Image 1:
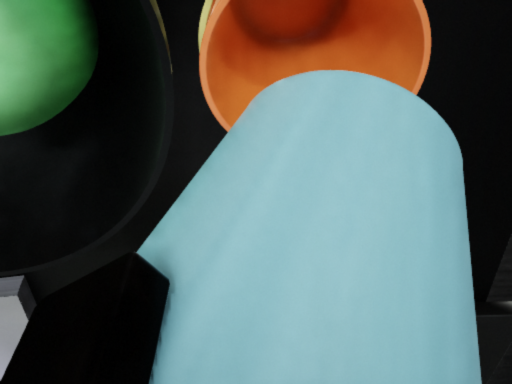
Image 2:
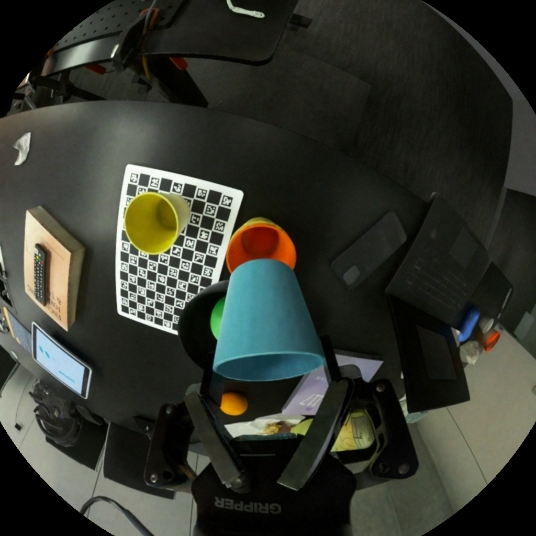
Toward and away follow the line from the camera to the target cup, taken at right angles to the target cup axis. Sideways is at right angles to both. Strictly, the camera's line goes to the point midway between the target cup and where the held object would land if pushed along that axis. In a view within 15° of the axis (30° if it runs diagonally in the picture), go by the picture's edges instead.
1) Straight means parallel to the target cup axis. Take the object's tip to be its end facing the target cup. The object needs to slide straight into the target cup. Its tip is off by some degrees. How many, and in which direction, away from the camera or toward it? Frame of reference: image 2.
24.5 degrees, toward the camera.

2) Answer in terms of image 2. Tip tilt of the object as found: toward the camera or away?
As found, the tip is tilted 24.5° toward the camera.
